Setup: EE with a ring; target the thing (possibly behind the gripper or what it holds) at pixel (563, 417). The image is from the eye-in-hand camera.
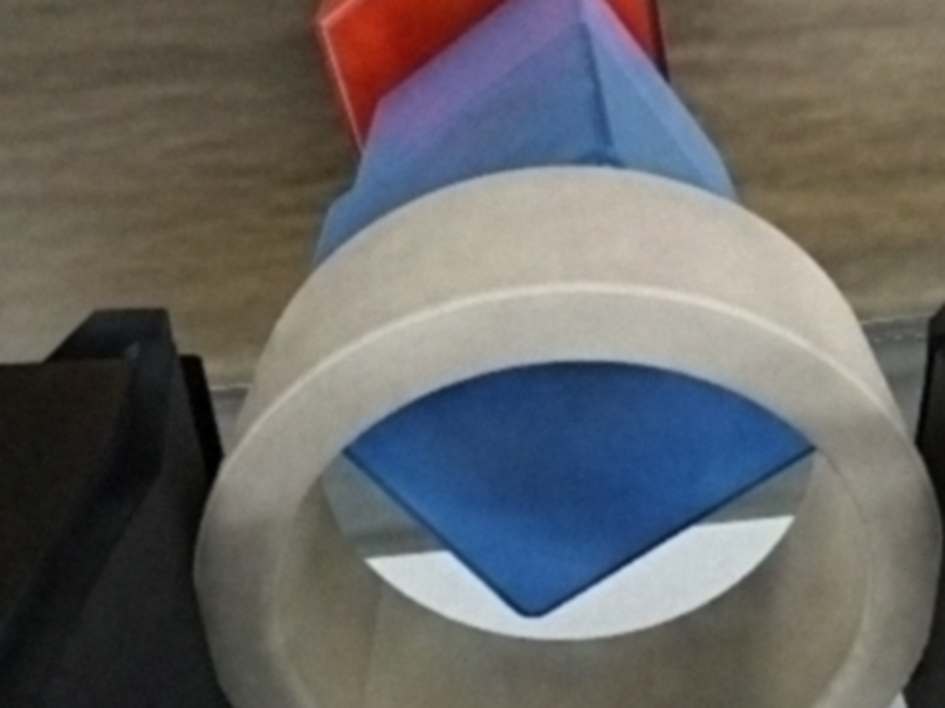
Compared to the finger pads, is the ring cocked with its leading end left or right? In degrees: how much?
0 degrees
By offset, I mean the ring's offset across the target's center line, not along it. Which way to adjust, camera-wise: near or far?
Far.
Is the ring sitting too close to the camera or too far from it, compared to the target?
Too close
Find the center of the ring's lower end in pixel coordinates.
[571, 452]
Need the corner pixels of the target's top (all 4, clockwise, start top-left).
[260, 389], [608, 142], [843, 442], [529, 634]
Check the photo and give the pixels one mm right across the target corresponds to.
14.0
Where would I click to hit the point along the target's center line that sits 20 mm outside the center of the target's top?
[577, 613]
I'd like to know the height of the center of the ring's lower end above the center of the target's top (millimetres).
7.4
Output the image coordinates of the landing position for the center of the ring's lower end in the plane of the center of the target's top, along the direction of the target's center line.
[566, 391]
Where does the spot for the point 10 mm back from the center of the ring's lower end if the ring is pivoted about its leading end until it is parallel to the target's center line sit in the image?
[579, 553]
